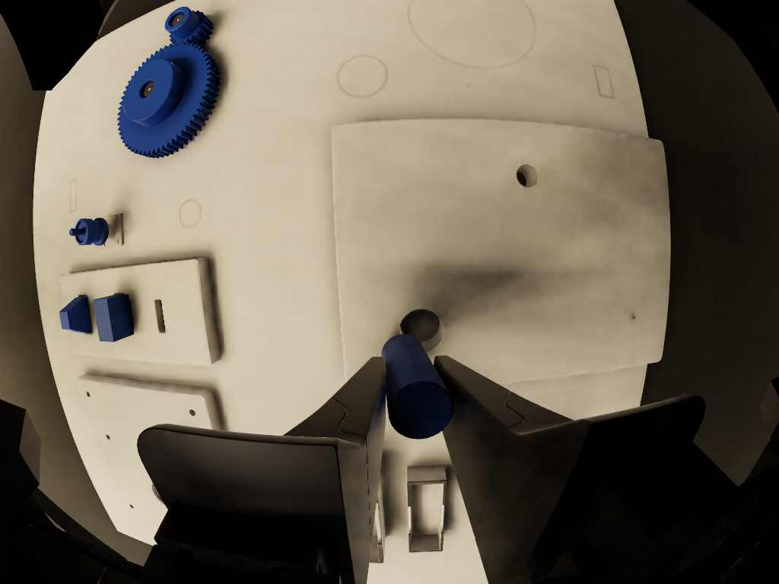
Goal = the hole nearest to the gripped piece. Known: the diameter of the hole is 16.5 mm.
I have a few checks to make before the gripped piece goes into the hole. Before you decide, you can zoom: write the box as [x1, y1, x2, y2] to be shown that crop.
[290, 260, 490, 460]
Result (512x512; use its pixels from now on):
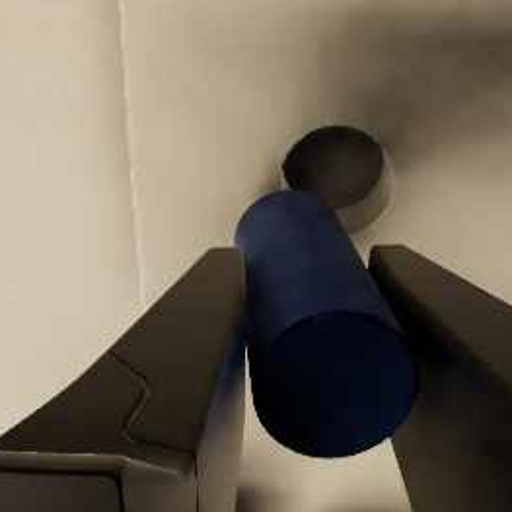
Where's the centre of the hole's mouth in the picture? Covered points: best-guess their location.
(336, 181)
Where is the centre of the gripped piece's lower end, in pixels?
(288, 242)
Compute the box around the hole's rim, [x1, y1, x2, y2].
[280, 126, 392, 234]
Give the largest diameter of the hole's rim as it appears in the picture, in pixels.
113 px
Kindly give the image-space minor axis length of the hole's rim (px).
107 px
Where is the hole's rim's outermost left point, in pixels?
(280, 185)
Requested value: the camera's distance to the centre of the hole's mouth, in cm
13.2 cm
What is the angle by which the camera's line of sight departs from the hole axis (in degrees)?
15 degrees
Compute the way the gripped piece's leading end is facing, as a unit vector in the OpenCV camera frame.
[-0.06, -0.12, 0.99]
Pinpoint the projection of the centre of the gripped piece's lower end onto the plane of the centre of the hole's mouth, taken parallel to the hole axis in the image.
(289, 237)
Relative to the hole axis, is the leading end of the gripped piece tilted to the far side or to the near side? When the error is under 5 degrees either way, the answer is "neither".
neither
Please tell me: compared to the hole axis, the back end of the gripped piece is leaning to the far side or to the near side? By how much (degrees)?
near side, 1 degree
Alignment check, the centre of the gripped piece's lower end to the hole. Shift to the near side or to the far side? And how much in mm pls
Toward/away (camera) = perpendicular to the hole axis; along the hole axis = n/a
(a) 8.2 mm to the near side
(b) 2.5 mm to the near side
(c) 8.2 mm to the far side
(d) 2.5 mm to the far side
a
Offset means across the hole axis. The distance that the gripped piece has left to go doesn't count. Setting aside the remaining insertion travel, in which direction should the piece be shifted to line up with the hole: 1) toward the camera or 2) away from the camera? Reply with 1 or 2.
1
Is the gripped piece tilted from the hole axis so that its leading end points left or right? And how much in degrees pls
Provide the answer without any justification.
left, 6 degrees
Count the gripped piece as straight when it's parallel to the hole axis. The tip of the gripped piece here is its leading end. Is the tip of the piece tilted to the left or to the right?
The tip is tilted to the left.
